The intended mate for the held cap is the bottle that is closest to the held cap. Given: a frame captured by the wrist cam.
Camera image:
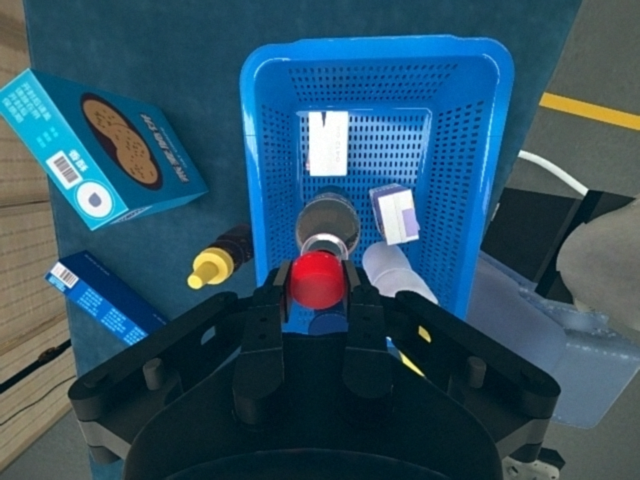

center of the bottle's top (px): (322, 265)
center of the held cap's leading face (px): (317, 272)
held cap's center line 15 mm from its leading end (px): (317, 289)
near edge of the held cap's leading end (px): (321, 251)
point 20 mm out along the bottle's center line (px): (320, 280)
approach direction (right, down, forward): [0.07, -0.30, 0.95]
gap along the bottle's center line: 9 mm
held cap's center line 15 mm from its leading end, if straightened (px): (315, 283)
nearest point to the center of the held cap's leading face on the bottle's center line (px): (322, 271)
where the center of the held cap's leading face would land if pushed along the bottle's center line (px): (318, 265)

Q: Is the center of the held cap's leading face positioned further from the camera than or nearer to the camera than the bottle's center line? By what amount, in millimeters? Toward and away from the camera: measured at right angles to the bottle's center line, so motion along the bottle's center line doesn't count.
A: further, 1 mm

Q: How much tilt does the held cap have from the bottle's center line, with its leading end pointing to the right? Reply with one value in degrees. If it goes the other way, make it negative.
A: -7

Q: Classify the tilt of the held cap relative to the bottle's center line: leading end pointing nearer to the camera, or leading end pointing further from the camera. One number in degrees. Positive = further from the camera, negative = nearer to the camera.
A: -14

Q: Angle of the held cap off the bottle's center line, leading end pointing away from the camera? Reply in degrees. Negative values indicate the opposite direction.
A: -14
